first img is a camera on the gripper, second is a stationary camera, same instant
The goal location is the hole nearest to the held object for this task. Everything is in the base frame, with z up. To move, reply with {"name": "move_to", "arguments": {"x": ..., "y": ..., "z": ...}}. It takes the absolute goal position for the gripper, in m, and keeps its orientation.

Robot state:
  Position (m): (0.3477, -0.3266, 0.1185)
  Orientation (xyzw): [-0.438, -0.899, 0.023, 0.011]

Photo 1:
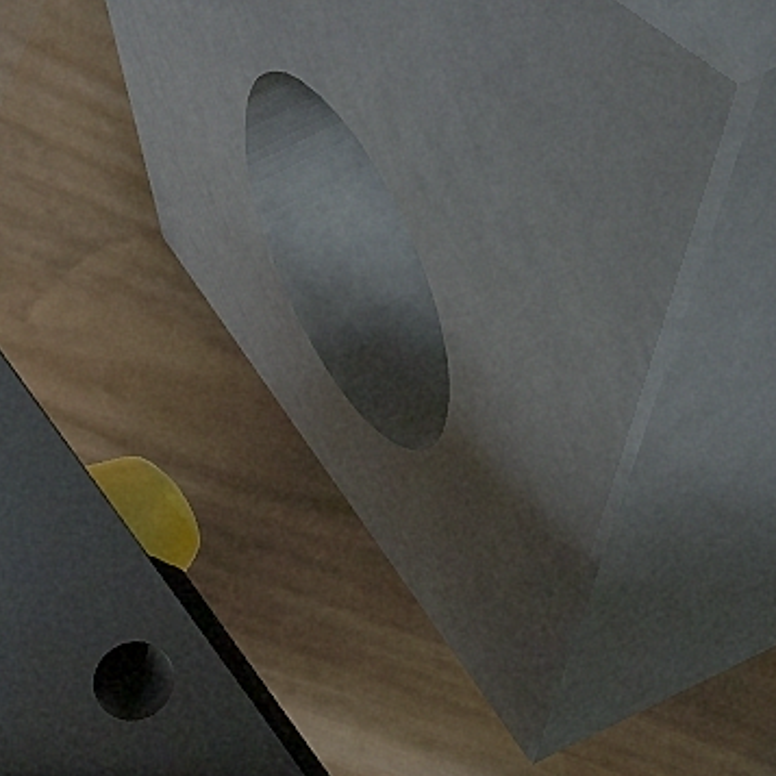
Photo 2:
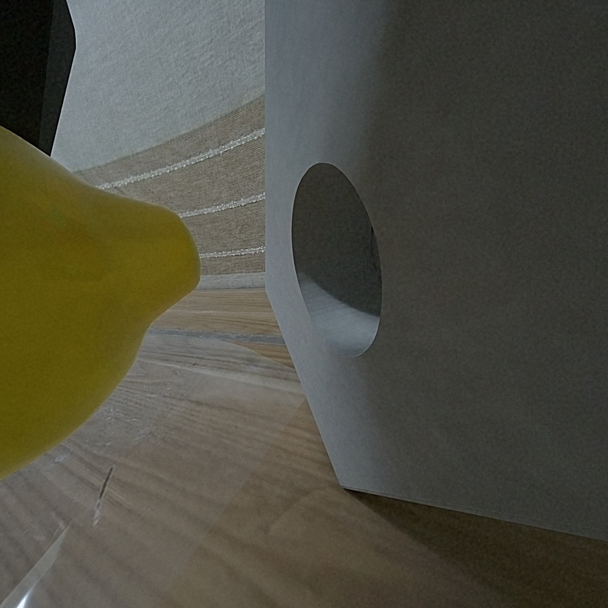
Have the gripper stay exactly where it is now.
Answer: {"name": "move_to", "arguments": {"x": 0.3477, "y": -0.3266, "z": 0.1185}}
